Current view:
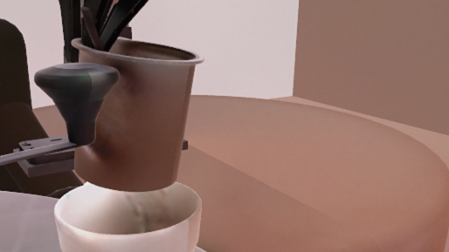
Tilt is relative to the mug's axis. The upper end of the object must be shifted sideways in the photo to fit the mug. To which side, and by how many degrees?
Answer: Left, 8°
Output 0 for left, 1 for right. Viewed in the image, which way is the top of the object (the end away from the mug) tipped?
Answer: 1
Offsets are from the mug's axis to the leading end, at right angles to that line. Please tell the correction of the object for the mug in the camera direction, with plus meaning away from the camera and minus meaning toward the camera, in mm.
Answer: -4 mm
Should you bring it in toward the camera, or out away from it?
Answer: In toward the camera
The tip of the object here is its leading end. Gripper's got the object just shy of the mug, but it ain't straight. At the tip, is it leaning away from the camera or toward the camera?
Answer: Away
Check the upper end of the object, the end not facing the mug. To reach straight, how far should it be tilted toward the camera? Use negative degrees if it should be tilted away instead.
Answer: -2°
